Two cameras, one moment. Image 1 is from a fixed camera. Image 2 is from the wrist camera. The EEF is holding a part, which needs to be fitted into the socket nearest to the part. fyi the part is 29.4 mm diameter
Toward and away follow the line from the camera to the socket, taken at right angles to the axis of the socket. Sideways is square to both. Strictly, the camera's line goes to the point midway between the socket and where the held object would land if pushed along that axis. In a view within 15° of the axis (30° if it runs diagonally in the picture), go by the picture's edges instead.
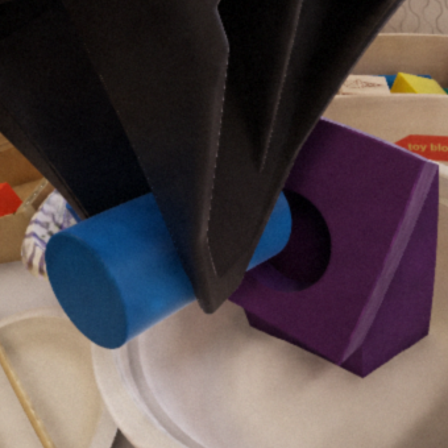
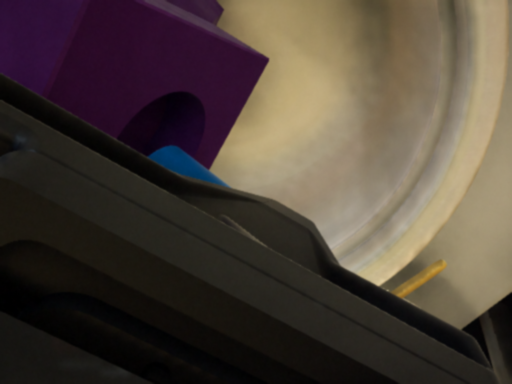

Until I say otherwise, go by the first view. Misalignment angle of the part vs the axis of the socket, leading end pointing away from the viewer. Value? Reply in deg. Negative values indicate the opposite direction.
-10

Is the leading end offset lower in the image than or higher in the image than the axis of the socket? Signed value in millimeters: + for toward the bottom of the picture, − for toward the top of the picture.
-10.6

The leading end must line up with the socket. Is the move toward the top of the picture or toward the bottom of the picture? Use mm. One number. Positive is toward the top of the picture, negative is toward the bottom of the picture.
-10.6

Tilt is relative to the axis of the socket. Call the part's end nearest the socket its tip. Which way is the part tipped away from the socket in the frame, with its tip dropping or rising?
rising

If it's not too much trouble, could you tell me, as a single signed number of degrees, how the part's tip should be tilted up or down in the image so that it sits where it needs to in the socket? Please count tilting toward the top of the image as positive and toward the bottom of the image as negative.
-7°

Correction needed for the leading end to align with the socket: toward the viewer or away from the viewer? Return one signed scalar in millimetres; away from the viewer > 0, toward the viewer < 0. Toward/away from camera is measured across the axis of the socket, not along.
-4.2

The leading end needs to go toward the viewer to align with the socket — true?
yes
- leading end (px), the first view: (249, 211)
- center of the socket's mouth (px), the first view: (280, 240)
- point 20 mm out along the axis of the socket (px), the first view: (245, 251)
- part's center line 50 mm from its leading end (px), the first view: (113, 276)
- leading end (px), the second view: (138, 196)
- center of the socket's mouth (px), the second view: (158, 151)
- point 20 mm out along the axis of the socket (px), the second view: (217, 197)
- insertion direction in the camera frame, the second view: [-0.74, -0.55, 0.38]
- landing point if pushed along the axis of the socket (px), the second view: (123, 184)
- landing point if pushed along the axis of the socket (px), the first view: (257, 209)
